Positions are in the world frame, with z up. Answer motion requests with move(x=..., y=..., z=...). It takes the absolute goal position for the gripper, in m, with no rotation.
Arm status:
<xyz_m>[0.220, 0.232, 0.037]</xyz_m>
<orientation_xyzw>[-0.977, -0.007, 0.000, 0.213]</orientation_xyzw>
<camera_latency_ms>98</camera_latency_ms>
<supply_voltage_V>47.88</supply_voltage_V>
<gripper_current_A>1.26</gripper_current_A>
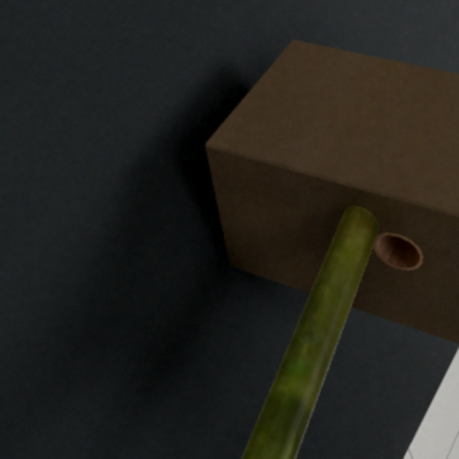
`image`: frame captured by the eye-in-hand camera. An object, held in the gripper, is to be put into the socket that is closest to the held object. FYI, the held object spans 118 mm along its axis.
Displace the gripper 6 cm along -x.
move(x=0.160, y=0.232, z=0.037)
